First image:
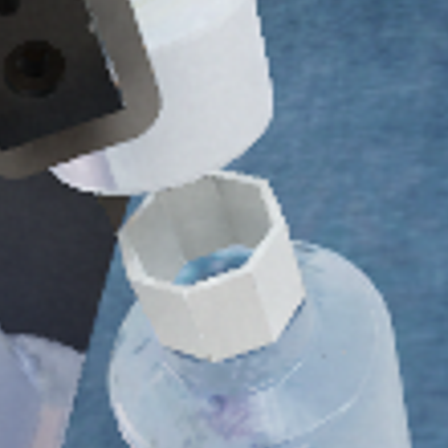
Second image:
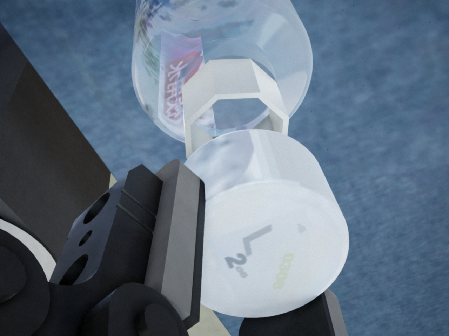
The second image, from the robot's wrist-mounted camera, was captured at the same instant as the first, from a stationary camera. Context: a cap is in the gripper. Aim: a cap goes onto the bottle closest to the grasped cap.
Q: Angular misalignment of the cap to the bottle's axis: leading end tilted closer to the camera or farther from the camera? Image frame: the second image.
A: Farther

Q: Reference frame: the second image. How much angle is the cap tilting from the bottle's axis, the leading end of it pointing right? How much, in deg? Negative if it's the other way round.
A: -1
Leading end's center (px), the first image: x=159, y=127
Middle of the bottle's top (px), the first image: x=198, y=227
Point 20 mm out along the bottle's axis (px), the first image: x=160, y=133
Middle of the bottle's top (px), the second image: x=237, y=138
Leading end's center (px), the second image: x=248, y=193
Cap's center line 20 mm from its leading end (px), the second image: x=262, y=253
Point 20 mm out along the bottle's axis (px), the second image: x=247, y=191
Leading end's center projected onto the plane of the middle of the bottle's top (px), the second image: x=237, y=138
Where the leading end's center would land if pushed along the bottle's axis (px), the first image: x=199, y=226
